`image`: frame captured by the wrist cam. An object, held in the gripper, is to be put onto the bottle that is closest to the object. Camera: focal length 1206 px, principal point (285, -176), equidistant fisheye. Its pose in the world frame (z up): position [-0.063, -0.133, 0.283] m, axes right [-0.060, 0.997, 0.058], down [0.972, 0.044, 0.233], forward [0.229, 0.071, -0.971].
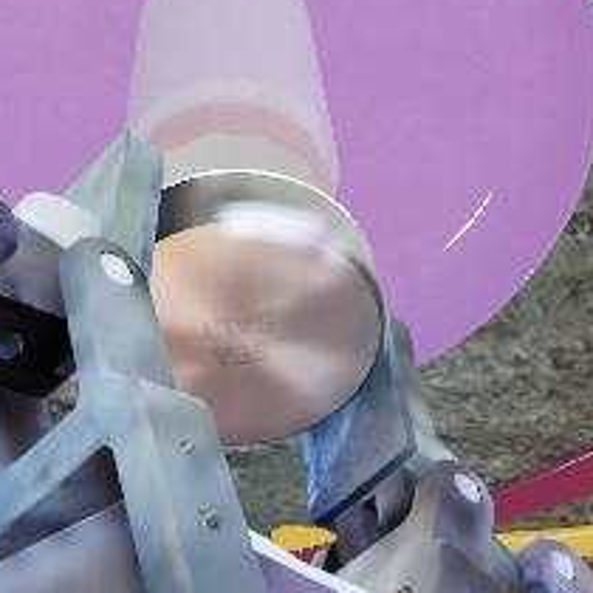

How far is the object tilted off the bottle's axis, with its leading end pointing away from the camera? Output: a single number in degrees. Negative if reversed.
1.4
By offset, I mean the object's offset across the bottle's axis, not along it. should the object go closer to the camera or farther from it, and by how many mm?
farther from the camera, 6.3 mm
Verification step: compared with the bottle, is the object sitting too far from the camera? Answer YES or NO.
NO
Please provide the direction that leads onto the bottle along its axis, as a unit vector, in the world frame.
[0.00, 0.00, -1.00]
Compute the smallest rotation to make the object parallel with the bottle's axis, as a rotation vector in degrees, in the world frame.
[1, 1, 0]
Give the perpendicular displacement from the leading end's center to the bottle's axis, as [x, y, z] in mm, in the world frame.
[6.3, 0.1, 0.0]
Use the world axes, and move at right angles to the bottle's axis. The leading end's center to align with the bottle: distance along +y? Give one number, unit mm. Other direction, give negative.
0.1
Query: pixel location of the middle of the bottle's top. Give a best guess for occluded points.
(230, 216)
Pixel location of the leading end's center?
(235, 288)
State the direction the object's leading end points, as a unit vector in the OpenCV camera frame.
[-0.08, -0.21, 0.97]
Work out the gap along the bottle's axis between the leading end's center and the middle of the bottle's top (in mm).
32.1
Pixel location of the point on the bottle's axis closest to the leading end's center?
(234, 319)
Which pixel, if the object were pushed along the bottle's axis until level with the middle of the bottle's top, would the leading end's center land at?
(231, 187)
